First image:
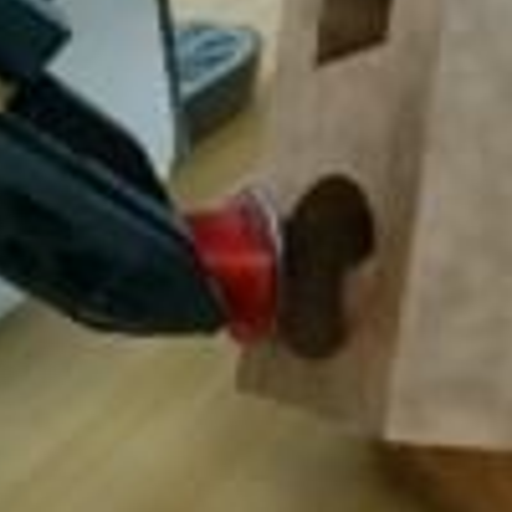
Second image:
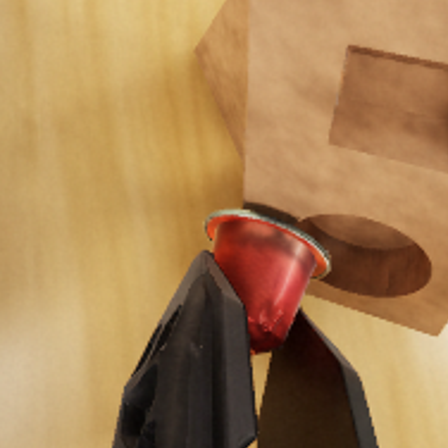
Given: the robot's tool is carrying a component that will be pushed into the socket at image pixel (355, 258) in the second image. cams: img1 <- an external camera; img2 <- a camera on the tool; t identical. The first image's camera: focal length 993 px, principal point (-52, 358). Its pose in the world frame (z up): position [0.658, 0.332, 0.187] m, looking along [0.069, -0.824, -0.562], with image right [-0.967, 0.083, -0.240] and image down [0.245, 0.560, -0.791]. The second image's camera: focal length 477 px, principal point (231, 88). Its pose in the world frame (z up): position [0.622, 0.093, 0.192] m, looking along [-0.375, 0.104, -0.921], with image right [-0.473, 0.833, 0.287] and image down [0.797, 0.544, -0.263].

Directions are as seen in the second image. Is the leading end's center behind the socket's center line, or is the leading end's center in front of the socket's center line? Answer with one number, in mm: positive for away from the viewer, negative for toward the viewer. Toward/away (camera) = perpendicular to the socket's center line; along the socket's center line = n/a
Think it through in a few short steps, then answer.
The second image: leading end at (266, 243), socket at (355, 258)
The first image: leading end at (249, 266), socket at (319, 269)
Let g be the gap along the axis, d the offset away from the second image's camera, and s the offset to the right in the second image
s ≈ -24.5 mm
In the second image it looks 2.1 mm out along the axis: 0.86 g + 0.51 d + 0.05 s = 2.1
In the first image it looks 1.0 mm across the axis (down is positive): 1.0 d - 0.02 s = 1.0
Solving: g = 3.6 mm, d = 0.5 mm
Answer: 0.5
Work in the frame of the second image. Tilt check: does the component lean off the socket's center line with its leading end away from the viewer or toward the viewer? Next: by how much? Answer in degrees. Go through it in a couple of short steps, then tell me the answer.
If it were straight, the component would be seen about 61° from end-on
It's seen about 67° from end-on
Its rear end leans 67 - 61 = 6° away from the viewer, so its leading end points toward the viewer
Answer: 6° toward
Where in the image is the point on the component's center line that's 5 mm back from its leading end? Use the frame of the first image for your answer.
(228, 266)
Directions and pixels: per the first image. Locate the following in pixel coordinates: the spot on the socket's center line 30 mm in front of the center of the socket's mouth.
(180, 255)
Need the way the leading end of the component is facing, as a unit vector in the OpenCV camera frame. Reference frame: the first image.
[0.99, -0.04, 0.13]
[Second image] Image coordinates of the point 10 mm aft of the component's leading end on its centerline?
(255, 277)
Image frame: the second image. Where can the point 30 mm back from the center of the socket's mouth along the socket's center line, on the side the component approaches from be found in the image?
(337, 373)
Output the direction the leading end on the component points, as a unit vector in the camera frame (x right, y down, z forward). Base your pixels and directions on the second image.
[0.33, -0.72, 0.61]
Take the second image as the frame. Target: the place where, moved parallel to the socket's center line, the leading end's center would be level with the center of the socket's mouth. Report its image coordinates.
(269, 232)
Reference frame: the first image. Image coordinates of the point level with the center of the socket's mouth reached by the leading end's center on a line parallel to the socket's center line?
(265, 267)
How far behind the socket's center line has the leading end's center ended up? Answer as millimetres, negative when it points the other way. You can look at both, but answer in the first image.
24.5
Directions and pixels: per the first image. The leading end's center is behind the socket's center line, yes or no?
yes
